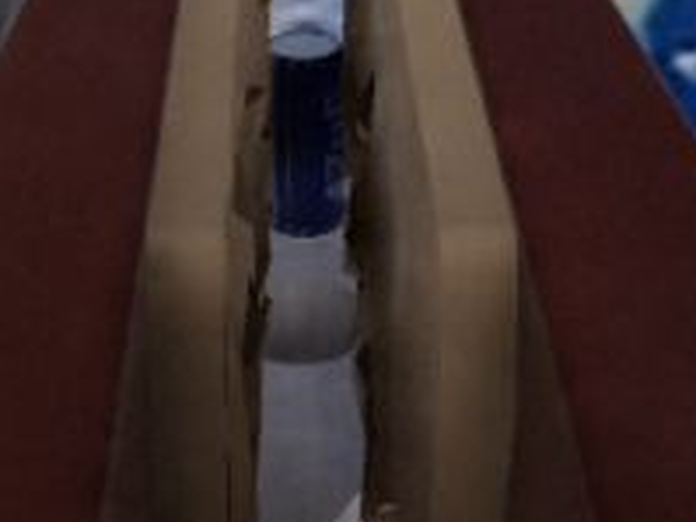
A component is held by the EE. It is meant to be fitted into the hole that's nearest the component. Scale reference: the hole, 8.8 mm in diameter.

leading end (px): (304, 222)
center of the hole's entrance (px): (300, 319)
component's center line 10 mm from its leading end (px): (303, 60)
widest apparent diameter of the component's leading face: 87 px
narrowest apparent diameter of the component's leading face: 45 px
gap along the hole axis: 9.6 mm
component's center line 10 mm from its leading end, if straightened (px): (306, 63)
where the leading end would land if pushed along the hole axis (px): (303, 363)
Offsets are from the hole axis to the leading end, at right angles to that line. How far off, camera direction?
4.3 mm too close to the camera.
